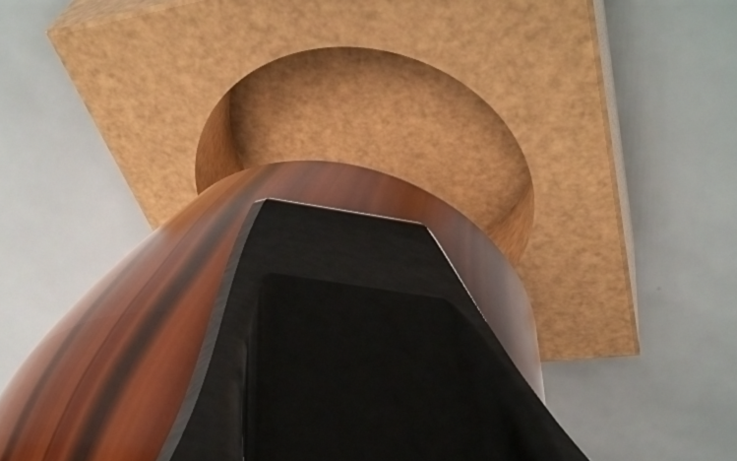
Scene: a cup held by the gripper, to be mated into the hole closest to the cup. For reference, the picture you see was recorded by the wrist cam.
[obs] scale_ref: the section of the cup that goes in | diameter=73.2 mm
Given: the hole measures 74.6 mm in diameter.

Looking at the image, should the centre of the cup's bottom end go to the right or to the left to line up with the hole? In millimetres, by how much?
3 mm left
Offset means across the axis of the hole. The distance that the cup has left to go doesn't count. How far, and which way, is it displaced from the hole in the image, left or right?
3 mm right
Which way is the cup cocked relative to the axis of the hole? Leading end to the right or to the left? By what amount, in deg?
5° right
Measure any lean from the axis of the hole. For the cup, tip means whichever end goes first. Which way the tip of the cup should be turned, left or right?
It should be turned to the left.
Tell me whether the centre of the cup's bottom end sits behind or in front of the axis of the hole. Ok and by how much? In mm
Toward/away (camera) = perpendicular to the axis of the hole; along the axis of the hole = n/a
16 mm in front
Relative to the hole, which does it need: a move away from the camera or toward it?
away
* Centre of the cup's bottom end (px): (343, 320)
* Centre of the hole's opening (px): (359, 205)
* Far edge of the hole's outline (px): (328, 320)
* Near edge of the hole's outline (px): (401, 54)
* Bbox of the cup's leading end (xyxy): [166, 156, 537, 449]
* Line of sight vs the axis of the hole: 38°
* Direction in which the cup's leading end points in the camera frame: [0.27, -0.65, 0.71]
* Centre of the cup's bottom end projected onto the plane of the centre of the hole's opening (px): (390, 151)
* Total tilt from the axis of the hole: 5°
